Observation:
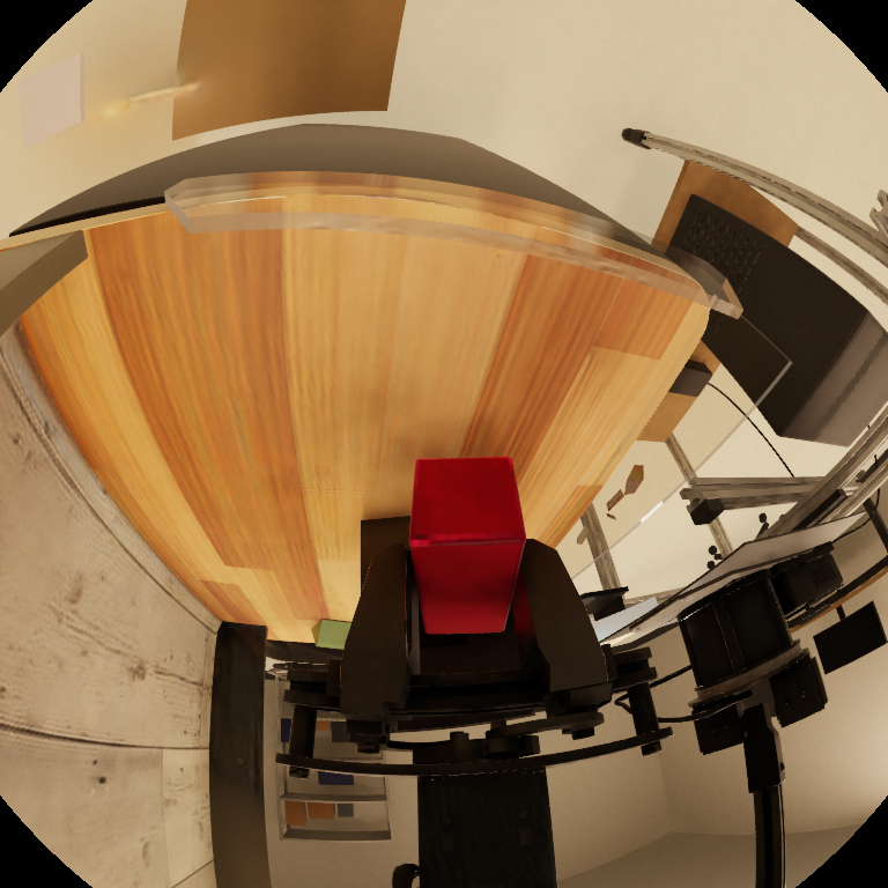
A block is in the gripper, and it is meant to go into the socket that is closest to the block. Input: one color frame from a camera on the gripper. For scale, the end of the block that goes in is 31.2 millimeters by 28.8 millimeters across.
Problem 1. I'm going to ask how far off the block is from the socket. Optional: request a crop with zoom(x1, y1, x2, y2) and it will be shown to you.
zoom(290, 480, 580, 770)
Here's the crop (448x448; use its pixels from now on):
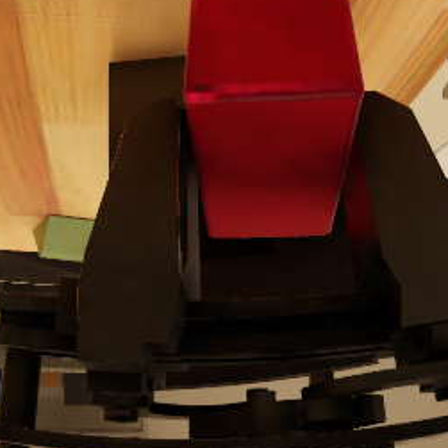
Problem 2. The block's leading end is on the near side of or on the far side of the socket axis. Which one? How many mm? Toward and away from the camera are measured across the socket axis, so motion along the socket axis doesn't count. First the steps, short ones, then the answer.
Leading end at (267,182), socket at (210,199)
Gap along the axis ≈ 5.1 mm
Pushed straight in, it lands at (267,189)
Its miss has a component of 4.3 px to the far side
Scale that way ≈ 3.63 px/mm
Offset = 4.3 / 3.63 = 1.2 mm
Answer: Far side, 1.2 mm
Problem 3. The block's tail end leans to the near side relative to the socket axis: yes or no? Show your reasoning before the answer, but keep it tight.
Leading end at (267,182)
50 mm back along its center line: (270,59)
If it were straight, that would be at (270,92)
The difference has a component of 34.8 px to the far side
At about 4.83 px/mm, that's 34.8 / 4.83 = 7.2 mm
Its tail end leans asin(7.2 / 50) = 8° that way, so its leading end points to the near side
Answer: No
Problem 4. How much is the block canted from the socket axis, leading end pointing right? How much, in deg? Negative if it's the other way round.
-1
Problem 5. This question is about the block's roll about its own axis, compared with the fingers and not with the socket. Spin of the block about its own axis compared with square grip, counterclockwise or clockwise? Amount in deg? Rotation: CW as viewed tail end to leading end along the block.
Clockwise, 2°
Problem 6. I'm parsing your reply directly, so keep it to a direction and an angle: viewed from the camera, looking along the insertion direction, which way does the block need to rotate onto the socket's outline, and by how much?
counterclockwise 6°
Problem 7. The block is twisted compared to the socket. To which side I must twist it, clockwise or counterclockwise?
Counterclockwise
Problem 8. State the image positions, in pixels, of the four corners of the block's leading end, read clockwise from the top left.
(211,132), (320,129), (330,236), (208,239)
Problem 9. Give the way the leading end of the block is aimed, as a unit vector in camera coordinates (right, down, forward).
[0.03, 0.76, 0.65]
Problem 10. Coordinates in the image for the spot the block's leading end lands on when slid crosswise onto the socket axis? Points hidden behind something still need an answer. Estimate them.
(209,193)
